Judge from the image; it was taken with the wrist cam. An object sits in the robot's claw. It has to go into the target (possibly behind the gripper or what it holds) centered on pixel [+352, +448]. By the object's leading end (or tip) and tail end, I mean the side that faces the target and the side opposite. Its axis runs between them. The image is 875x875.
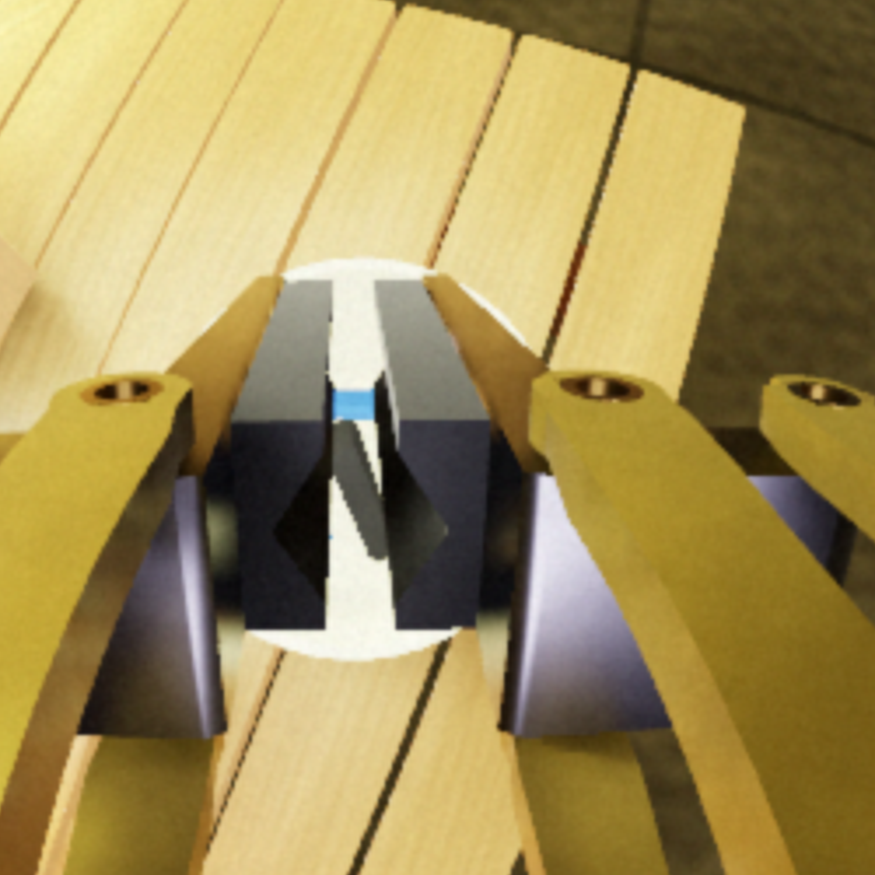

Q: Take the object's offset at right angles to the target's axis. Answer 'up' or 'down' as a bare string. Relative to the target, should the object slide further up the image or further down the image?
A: up

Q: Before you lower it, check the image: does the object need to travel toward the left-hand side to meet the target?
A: Yes
